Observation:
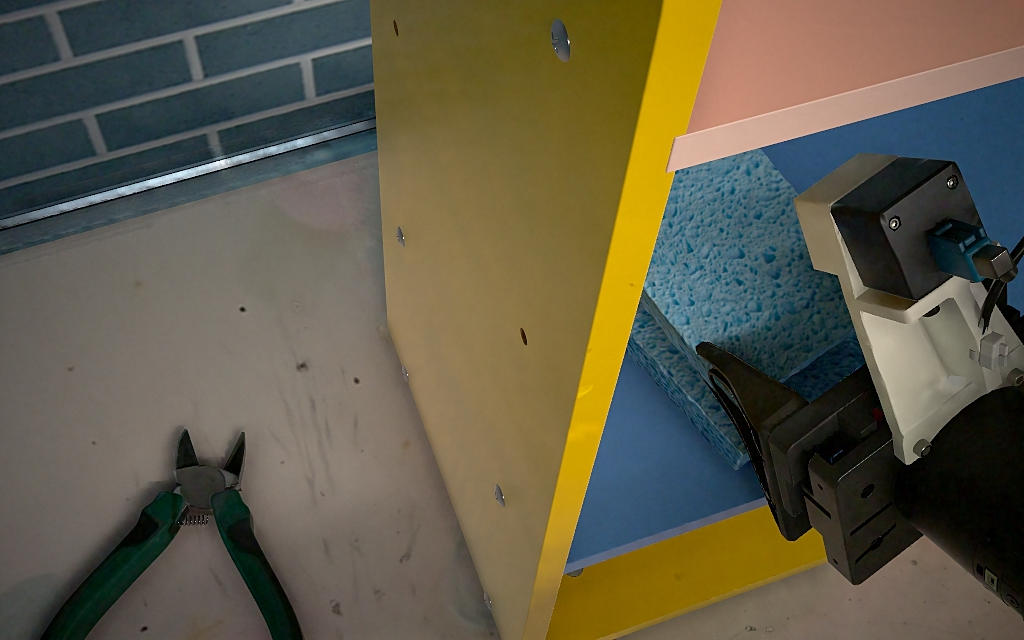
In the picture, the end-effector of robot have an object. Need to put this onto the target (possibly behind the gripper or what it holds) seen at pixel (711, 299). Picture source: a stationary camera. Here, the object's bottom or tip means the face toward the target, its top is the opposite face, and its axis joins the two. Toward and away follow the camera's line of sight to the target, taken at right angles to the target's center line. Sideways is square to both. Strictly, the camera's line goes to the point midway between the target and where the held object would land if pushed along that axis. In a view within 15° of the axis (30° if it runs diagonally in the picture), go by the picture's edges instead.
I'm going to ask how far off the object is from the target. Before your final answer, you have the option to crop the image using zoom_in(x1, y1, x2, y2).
zoom_in(444, 0, 1024, 580)
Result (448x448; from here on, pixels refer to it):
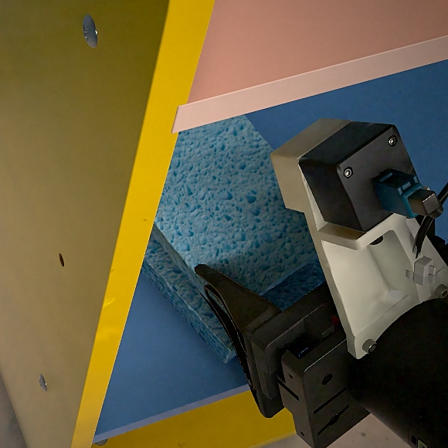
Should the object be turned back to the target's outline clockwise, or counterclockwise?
counterclockwise
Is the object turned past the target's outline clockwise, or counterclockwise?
clockwise
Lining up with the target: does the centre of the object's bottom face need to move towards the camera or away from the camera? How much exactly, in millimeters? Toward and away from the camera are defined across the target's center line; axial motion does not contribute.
Towards, 7.3 mm
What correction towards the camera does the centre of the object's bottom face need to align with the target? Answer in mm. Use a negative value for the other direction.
7.3
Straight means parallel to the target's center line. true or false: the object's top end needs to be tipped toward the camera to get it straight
false
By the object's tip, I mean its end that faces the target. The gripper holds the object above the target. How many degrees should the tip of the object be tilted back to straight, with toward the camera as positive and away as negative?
+11°
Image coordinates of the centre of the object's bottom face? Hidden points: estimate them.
(207, 193)
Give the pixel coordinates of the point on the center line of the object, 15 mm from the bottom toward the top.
(211, 182)
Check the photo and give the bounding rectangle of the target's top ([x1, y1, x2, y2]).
[80, 123, 336, 353]
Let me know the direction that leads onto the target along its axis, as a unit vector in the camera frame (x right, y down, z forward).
[-0.05, 0.49, 0.87]
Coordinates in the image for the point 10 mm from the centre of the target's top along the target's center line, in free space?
(209, 221)
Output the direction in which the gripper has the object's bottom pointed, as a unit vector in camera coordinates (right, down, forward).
[0.00, 0.33, 0.94]
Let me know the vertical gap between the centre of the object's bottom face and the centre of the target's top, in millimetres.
22.8 mm
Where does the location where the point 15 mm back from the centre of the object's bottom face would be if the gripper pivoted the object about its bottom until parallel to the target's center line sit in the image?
(212, 177)
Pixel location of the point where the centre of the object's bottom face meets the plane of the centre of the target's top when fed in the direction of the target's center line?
(199, 216)
